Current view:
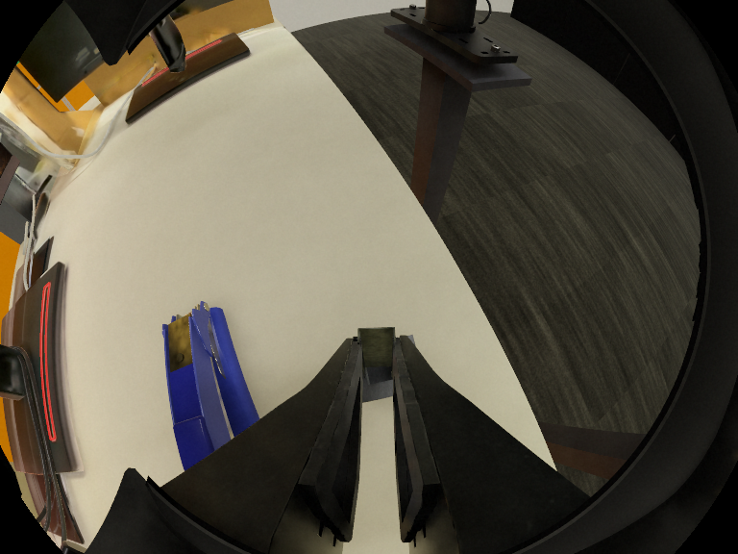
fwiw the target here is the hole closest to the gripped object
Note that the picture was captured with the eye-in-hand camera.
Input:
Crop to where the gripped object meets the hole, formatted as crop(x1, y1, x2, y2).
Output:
crop(340, 320, 440, 420)
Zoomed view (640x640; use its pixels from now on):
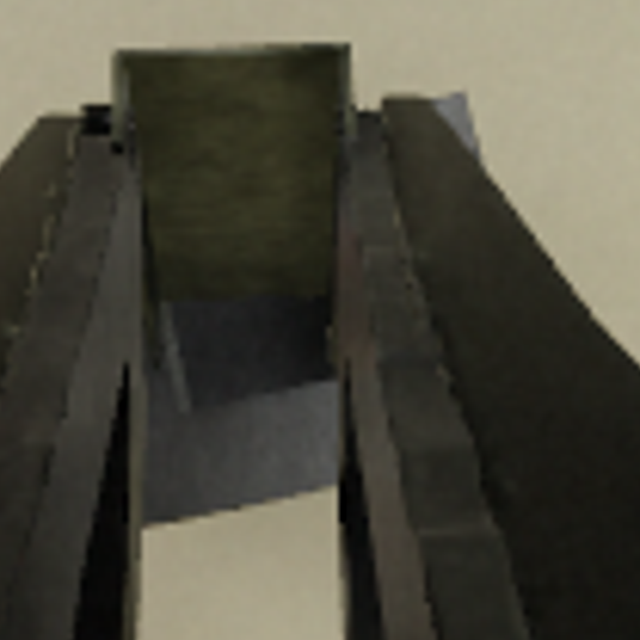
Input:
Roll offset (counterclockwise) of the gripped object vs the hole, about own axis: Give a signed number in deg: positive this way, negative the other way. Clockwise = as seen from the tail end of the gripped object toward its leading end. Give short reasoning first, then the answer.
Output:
Across its leading end, its midline runs from (153,332) to (336,326)
Matched to the hole, that would run from (155,348) to (334,311)
So it's rolled about 11° clockwise
=> -11
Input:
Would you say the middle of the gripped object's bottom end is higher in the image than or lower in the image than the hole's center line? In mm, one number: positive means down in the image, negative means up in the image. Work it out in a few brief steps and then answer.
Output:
Leading end at (245,330), hole at (277,325)
Gap along the axis ≈ 4.6 mm
Pushed straight in, it lands at (246,332)
Its miss has a component of 6.9 px down in the image
Scale that way ≈ 14.2 px/mm
Offset = 6.9 / 14.2 = 0.5 mm
=> 0.5
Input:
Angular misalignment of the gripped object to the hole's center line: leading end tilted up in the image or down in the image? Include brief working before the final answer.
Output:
Leading end at (245,330)
30 mm back along its center line: (234,127)
If it were straight, that would be at (237,306)
The difference has a component of 181.7 px up in the image
At about 19.13 px/mm, that's 181.7 / 19.13 = 9.5 mm
Its tail end leans asin(9.5 / 30) = 18° that way, so its leading end points down in the image
=> down
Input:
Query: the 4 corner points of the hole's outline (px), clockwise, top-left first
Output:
(152,286), (373,237), (403,362), (179,412)
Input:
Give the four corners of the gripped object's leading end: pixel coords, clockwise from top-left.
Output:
(154,294), (335,289), (338,365), (153,370)
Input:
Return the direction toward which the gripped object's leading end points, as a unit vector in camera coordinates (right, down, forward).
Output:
[0.05, 0.64, 0.77]
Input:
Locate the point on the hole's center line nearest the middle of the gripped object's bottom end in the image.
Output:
(277,322)
